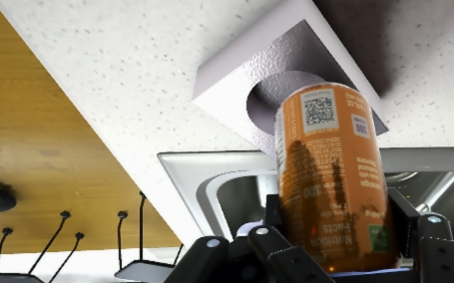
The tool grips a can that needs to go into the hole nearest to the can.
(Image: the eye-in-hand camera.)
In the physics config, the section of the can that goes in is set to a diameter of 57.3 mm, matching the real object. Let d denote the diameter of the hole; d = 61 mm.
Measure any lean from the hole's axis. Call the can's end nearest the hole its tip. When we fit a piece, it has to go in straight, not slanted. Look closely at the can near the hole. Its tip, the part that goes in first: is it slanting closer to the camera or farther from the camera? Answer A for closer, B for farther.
A
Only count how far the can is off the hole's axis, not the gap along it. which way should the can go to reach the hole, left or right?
left
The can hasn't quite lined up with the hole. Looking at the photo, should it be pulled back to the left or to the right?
It should be pulled back to the left.
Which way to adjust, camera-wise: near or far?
Far.
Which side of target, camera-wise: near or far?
Near.
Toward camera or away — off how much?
12.1 mm toward the camera.
